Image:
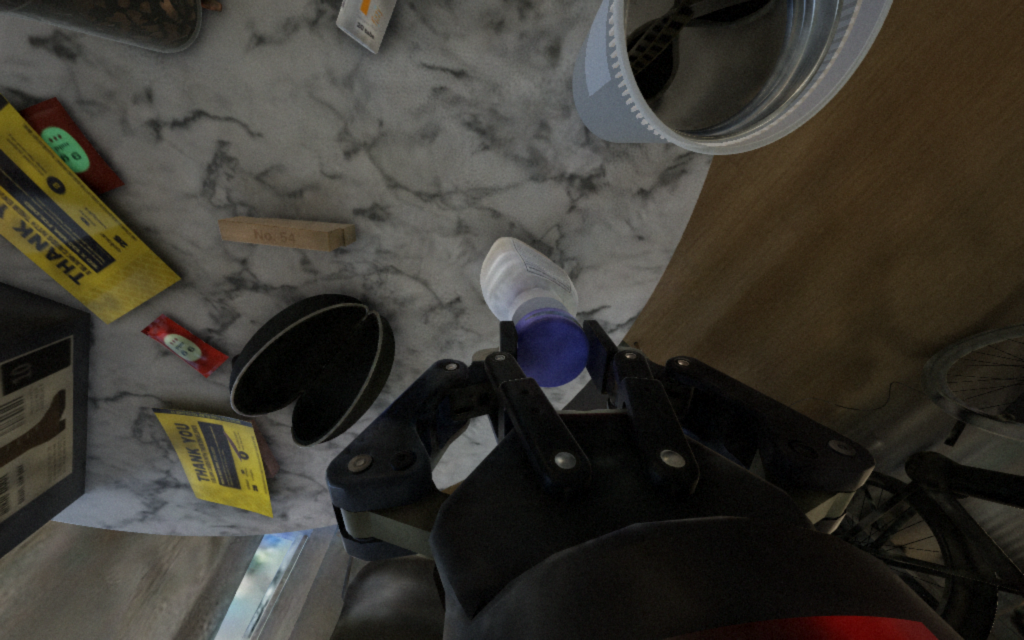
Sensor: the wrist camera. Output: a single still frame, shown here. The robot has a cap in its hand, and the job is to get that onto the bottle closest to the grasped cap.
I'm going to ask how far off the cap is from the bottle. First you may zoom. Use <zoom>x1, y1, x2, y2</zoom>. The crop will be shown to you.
<zoom>480, 250, 630, 400</zoom>
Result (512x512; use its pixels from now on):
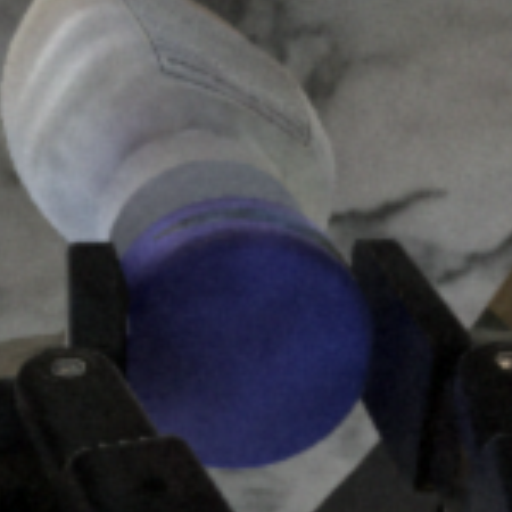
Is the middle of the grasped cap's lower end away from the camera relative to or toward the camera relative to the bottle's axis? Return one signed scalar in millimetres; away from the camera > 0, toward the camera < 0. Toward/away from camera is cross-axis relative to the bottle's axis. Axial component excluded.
+2
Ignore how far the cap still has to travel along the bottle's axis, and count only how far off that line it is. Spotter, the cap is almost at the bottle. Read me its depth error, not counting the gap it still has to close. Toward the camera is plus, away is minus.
-2 mm
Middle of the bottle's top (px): (209, 255)
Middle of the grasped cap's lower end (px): (228, 313)
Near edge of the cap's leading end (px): (189, 202)
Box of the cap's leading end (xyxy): [103, 194, 352, 421]
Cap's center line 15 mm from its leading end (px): (245, 362)
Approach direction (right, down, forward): [-0.07, -0.41, 0.91]
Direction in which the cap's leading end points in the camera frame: [-0.06, -0.41, 0.91]
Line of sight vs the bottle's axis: 27°
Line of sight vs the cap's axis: 29°
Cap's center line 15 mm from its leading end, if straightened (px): (246, 362)
